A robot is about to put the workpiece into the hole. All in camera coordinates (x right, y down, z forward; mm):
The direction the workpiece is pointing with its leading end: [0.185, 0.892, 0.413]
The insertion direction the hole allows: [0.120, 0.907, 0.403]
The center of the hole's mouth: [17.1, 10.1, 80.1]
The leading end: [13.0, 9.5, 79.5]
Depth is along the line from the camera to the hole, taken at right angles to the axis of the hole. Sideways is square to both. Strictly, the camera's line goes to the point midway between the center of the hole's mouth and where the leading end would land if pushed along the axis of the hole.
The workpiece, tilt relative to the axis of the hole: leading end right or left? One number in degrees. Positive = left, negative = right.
-3.6

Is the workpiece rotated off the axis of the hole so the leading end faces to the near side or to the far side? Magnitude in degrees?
far side, 1.4 degrees

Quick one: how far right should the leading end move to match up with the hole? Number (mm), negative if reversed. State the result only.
4

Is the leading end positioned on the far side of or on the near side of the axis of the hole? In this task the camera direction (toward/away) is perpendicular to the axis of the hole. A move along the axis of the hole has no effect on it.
near side
